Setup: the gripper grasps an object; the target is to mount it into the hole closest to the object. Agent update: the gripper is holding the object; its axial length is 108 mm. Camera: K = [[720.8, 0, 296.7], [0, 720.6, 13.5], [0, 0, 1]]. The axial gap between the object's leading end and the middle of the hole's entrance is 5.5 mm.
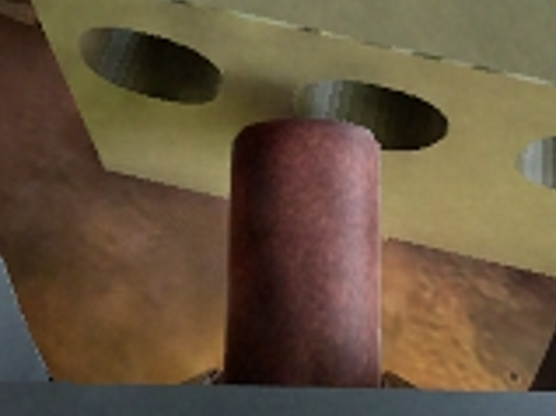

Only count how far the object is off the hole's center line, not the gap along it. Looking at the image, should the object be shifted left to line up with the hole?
No
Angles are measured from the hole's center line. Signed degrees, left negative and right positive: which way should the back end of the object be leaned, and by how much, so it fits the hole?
-12°
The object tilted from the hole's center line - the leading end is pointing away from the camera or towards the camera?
Towards
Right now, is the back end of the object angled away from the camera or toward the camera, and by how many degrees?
Away from the camera, 13 degrees
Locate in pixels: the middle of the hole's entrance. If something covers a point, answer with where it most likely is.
[369, 118]
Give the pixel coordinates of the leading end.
[305, 127]
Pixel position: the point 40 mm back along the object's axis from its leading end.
[302, 322]
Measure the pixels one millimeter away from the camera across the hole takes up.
2.0
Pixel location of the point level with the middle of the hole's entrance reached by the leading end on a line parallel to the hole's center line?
[310, 105]
